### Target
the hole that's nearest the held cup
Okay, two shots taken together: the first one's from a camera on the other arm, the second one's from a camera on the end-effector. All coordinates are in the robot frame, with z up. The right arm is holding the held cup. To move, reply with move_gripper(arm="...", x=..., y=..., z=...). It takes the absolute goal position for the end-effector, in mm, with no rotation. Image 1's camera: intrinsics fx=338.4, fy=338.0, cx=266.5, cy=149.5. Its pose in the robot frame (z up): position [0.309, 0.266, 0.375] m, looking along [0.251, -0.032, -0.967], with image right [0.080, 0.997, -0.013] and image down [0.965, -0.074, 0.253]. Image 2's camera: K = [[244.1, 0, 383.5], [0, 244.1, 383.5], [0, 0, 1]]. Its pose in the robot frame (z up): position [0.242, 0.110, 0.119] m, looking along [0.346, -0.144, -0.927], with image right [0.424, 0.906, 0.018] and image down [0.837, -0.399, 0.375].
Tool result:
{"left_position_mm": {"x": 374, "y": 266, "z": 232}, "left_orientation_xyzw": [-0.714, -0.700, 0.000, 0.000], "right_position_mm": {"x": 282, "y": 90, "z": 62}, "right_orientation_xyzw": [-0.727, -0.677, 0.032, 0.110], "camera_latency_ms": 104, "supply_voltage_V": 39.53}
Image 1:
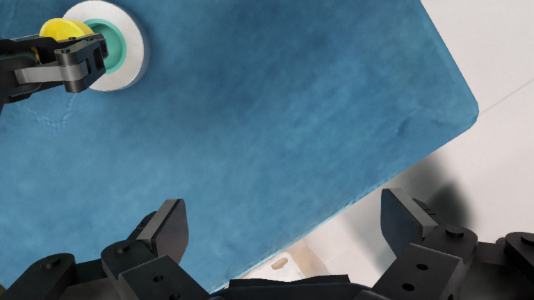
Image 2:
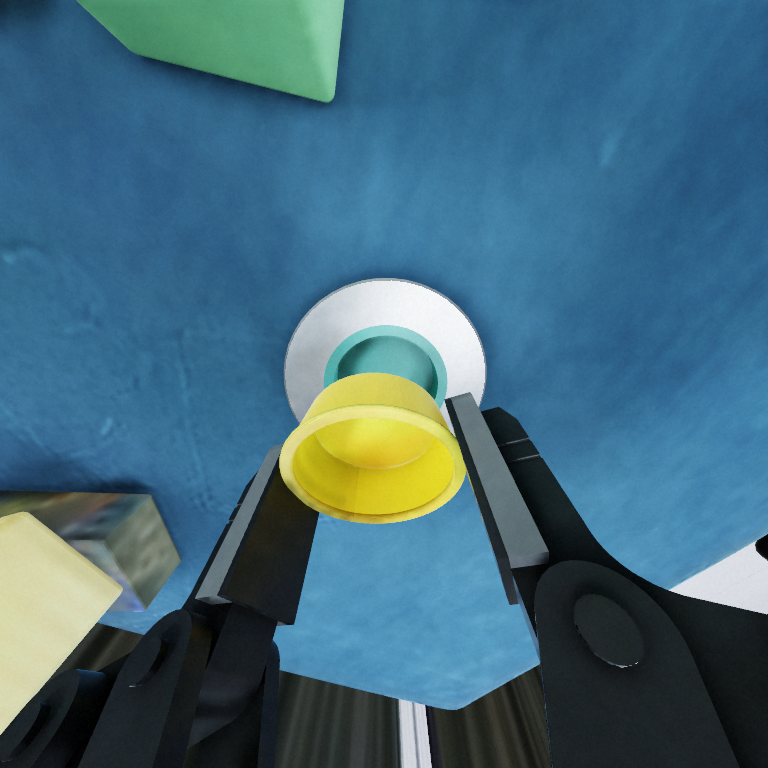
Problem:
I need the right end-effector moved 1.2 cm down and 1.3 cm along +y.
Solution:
move_gripper(arm="right", x=282, y=103, z=50)
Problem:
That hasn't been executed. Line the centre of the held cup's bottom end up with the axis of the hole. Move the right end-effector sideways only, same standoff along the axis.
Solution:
move_gripper(arm="right", x=284, y=94, z=62)
